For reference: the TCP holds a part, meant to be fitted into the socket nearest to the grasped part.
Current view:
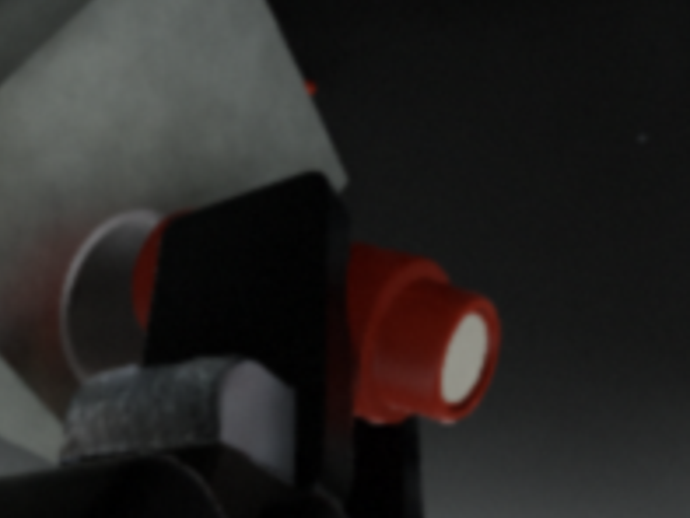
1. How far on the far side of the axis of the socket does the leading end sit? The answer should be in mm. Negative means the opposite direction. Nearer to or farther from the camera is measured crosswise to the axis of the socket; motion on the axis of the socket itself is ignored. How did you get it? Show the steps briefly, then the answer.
Leading end at (184, 277), socket at (136, 307)
Gap along the axis ≈ 1.8 mm
Pushed straight in, it lands at (175, 275)
Its miss has a component of 31.1 px farther from the camera
Scale that way ≈ 5.3 px/mm
Offset = 31.1 / 5.3 = 5.9 mm
Final answer: 5.9
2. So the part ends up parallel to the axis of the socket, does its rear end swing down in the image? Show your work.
Leading end at (184, 277)
30 mm back along its center line: (363, 329)
If it were straight, that would be at (373, 313)
The difference has a component of 17.7 px down in the image
At about 8.84 px/mm, that's 17.7 / 8.84 = 2.0 mm
Its rear end leans asin(2.0 / 30) = 4° that way, so its leading end points up in the image
Final answer: no
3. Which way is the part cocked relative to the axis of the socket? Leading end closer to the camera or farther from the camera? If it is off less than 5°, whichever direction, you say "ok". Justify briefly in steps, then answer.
If it were straight, the part would be seen about 46° from end-on
It's seen about 44° from end-on
Its rear end leans 46 - 44 = 2° closer to the camera, so its leading end points farther from the camera
Final answer: ok
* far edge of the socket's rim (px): (195, 318)
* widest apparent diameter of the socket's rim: 175 px
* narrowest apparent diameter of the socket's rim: 127 px
